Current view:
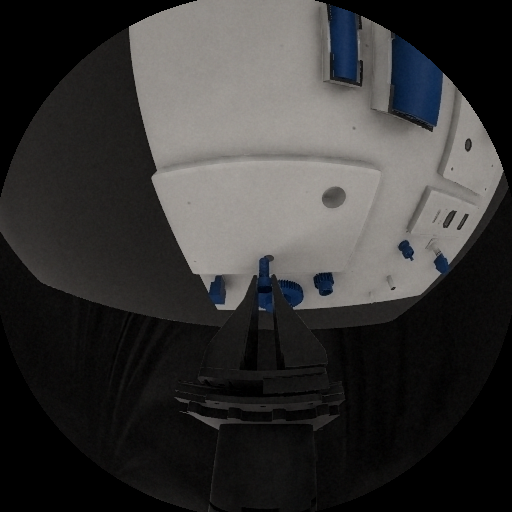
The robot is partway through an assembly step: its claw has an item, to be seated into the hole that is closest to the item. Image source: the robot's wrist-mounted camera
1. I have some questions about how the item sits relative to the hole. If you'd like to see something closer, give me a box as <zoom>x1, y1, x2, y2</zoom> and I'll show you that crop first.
<zoom>220, 200, 320, 300</zoom>
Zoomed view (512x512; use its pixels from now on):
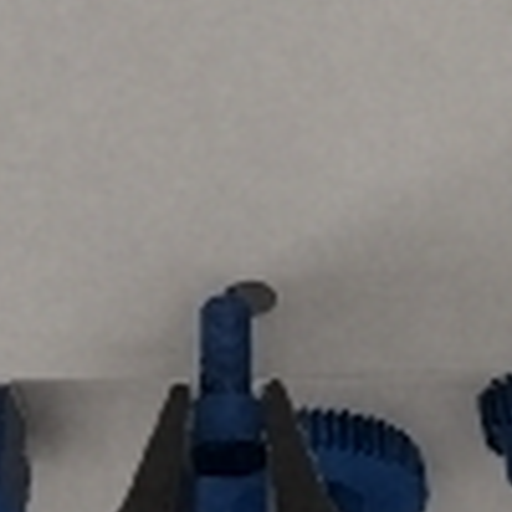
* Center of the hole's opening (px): (249, 299)
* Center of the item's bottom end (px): (226, 308)
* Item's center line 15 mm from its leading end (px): (226, 384)
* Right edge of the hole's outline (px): (276, 299)
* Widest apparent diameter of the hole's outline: 55 px
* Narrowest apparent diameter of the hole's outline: 35 px
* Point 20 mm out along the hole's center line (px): (251, 399)
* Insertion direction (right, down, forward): [0.02, -0.75, 0.66]
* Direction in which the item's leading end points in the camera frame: [0.02, -0.77, 0.64]

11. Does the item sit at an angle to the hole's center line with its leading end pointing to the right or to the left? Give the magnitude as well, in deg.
0 deg

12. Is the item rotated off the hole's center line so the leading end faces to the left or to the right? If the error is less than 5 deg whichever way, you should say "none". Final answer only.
none

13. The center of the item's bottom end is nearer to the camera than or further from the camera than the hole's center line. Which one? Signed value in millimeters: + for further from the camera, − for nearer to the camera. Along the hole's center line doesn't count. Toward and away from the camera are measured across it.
1.6

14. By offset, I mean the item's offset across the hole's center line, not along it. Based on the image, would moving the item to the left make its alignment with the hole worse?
Yes

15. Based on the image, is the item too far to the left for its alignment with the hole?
Yes
